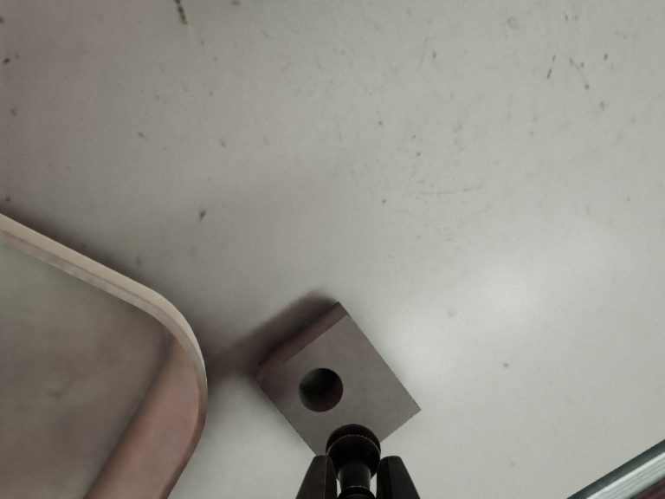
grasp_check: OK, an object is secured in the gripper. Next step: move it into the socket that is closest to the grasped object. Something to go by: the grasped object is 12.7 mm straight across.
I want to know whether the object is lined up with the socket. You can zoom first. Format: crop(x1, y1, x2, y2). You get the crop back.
crop(220, 279, 440, 499)
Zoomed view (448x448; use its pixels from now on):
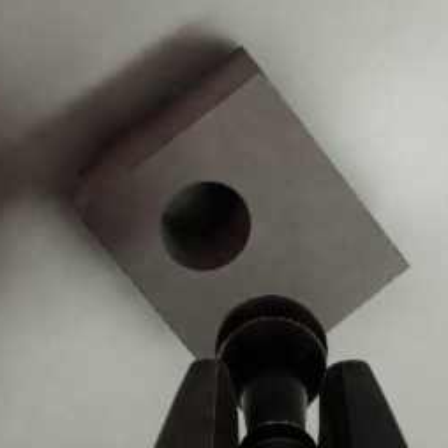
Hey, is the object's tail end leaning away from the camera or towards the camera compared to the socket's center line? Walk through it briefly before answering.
Leading end at [270, 339]
10 mm back along its center line: [274, 405]
If it were straight, that would be at [288, 388]
The difference has a component of 12.0 px away from the camera
At about 9.07 px/mm, that's 12.0 / 9.07 = 1.3 mm
Its tail end leans asin(1.3 / 10) = 7° that way, so its leading end points towards the camera
Answer: Away
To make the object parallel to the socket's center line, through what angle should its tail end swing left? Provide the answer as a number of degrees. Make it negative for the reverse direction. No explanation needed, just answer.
-11
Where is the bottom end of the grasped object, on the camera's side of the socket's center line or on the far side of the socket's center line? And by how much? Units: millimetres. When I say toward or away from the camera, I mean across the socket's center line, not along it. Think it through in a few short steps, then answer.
Leading end at [270, 339], socket at [205, 226]
Gap along the axis ≈ 30.1 mm
Pushed straight in, it lands at [232, 237]
Its miss has a component of 19.6 px away from the camera
Scale that way ≈ 6.58 px/mm
Offset = 19.6 / 6.58 = 3.0 mm
Answer: 3.0 mm to the far side
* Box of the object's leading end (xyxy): [215, 292, 325, 386]
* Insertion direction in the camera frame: [-0.14, -0.07, 0.99]
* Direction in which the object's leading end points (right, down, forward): [0.00, -0.26, 0.97]
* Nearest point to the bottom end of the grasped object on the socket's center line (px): [236, 326]
